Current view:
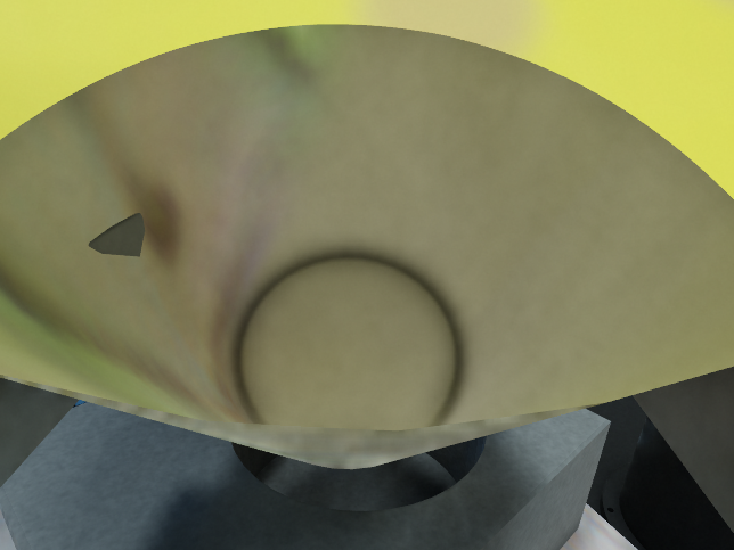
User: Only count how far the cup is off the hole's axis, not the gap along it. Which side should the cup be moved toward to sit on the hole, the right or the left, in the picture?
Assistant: right

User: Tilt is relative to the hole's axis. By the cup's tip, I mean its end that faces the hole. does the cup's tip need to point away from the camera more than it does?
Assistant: no

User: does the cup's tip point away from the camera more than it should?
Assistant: yes
